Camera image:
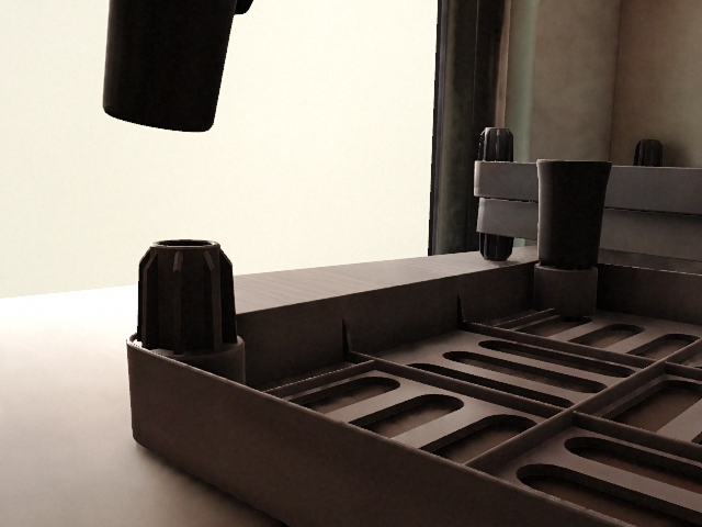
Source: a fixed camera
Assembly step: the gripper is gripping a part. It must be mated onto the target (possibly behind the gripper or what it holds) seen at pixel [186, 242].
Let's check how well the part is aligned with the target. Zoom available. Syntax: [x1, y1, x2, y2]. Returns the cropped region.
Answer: [0, 0, 330, 330]
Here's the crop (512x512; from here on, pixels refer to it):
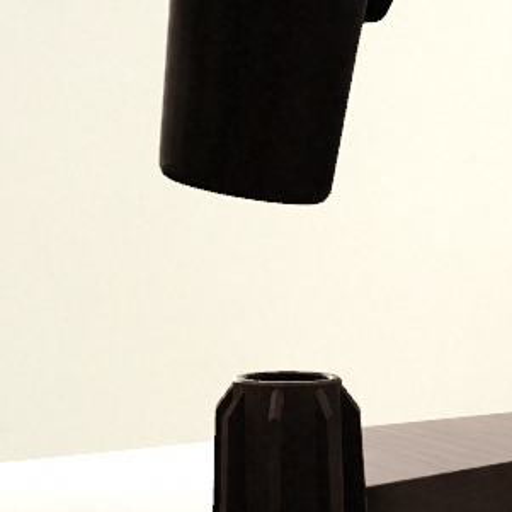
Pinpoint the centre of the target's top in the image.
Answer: [288, 376]
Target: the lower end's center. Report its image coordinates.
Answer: [245, 188]
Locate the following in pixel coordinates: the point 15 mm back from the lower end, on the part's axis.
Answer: [259, 74]
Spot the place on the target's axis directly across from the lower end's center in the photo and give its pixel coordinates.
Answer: [286, 187]
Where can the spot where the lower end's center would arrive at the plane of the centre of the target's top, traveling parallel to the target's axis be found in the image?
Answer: [248, 371]
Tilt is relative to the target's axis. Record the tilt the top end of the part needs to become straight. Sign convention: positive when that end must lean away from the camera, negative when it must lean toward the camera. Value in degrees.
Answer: 10°
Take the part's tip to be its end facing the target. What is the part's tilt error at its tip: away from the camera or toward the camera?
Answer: The tip is off by 10° away from the camera.
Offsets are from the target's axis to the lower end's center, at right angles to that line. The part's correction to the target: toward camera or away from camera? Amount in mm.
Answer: Toward camera, 6 mm.
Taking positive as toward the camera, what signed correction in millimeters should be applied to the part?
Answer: +6 mm
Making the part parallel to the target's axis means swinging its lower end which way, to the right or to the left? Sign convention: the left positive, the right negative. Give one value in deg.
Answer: -8
